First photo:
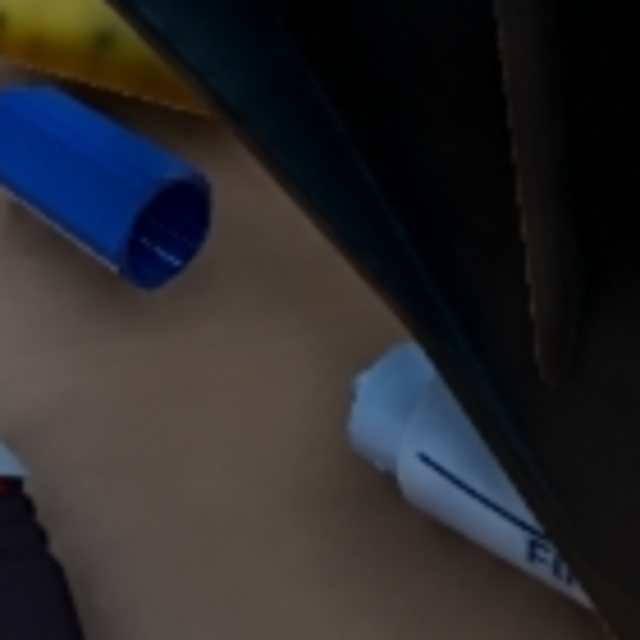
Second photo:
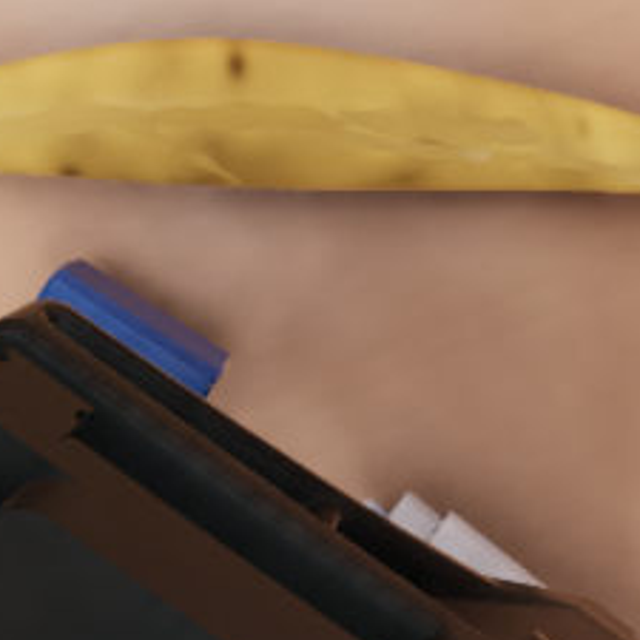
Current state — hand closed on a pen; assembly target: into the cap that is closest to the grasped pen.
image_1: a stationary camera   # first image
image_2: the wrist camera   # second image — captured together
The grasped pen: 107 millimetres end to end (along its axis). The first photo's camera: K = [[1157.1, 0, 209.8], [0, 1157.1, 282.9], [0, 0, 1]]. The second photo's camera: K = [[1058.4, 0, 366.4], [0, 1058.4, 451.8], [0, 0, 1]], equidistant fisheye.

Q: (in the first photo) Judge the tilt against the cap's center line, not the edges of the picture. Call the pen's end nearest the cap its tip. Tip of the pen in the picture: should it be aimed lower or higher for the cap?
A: higher
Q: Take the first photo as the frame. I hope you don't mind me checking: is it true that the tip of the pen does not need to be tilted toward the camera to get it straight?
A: No
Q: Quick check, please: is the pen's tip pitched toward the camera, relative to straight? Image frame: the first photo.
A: No
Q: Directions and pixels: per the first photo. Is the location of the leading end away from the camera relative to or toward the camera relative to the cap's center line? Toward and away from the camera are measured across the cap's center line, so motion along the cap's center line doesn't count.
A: away
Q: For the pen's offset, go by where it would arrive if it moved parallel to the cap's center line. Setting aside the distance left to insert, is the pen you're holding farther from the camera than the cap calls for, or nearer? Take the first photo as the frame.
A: Farther
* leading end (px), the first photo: (354, 382)
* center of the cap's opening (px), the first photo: (168, 232)
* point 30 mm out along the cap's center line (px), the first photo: (351, 349)
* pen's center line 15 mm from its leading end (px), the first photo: (464, 438)
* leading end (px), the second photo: (359, 502)
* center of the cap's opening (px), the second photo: (202, 399)
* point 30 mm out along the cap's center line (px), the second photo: (351, 498)
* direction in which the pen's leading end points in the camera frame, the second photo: [-0.78, -0.63, 0.04]
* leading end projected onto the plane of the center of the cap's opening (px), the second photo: (203, 399)
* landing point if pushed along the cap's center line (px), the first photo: (160, 254)
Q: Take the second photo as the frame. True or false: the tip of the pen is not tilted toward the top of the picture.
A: False
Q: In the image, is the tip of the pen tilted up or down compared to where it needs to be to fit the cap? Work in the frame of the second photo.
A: up
